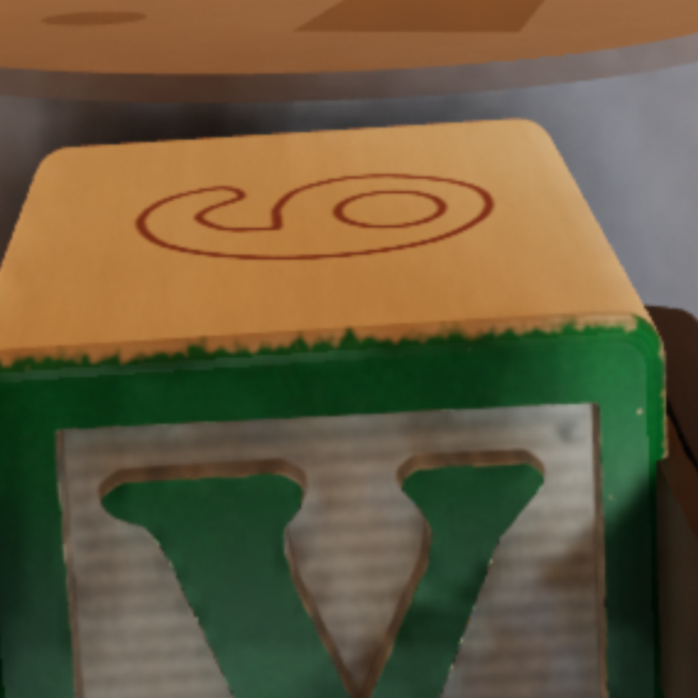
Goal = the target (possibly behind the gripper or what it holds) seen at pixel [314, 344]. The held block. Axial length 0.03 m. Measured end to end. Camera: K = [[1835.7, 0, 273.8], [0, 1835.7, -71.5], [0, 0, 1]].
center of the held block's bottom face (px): [307, 371]
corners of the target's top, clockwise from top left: [162, 88], [450, 79], [462, 592], [181, 602]
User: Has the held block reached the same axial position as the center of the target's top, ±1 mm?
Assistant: no
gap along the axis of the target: 0.0052 m
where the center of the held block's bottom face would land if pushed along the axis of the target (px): [305, 344]
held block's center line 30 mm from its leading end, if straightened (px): [323, 605]
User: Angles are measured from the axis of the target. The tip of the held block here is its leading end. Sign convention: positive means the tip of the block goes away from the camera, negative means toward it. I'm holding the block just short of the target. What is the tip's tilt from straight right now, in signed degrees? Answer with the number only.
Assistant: -5
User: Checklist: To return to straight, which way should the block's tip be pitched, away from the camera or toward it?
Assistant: The tip should be pitched 5° away from the camera.
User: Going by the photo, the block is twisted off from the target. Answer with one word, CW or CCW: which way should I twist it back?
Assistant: CW
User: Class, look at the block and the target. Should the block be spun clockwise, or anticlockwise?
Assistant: clockwise
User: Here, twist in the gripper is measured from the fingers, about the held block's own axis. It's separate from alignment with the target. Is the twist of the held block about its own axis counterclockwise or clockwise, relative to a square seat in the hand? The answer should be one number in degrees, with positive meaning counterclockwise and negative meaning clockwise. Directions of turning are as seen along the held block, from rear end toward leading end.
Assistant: 1
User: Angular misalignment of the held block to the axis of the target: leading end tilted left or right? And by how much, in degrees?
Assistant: 0°
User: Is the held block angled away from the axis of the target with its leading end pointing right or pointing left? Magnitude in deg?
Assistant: 0°
